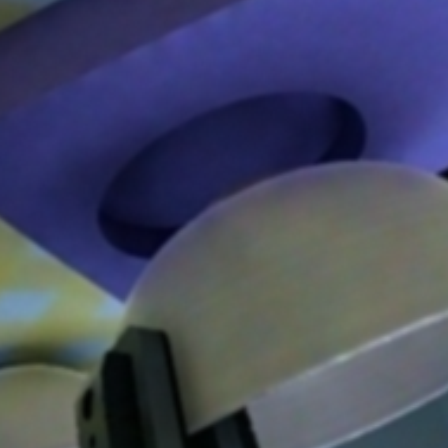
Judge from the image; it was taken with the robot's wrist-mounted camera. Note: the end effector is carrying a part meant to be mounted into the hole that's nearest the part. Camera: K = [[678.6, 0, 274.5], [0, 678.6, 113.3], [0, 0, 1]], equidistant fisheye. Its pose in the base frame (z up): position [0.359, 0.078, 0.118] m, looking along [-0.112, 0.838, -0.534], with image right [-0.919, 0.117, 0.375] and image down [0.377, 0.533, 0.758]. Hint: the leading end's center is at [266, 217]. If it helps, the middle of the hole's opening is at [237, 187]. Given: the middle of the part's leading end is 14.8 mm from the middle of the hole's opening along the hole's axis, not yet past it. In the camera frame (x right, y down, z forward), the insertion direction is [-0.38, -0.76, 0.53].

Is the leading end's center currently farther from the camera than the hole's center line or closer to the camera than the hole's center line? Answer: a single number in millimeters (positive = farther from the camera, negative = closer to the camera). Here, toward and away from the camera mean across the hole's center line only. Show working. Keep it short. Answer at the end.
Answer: Leading end at [266, 217], hole at [237, 187]
Gap along the axis ≈ 14.8 mm
Pushed straight in, it lands at [248, 175]
Its miss has a component of 6.8 px closer to the camera
Scale that way ≈ 1.61 px/mm
Offset = 6.8 / 1.61 = 4.2 mm
Final answer: -4.2
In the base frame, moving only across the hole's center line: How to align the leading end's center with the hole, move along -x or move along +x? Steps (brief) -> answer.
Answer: Move right ≈ -4.3 mm, along [-1.00, -0.03, 0.00]
Move farther from the camera ≈ 4.2 mm, along [-0.03, 1.00, 0.00]
x: -4.3 × -1.0 + 4.2 × -0.03 = 4.2 mm
Final answer: +x
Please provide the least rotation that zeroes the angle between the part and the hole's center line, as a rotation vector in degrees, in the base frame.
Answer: [-2, 0, 0]
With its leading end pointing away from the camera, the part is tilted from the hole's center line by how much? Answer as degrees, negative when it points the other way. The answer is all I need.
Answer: 2
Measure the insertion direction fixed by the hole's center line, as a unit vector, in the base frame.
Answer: [0.00, 0.00, -1.00]
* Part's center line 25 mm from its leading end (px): [301, 294]
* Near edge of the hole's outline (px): [203, 113]
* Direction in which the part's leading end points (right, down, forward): [-0.37, -0.74, 0.56]
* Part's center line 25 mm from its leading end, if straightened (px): [301, 295]
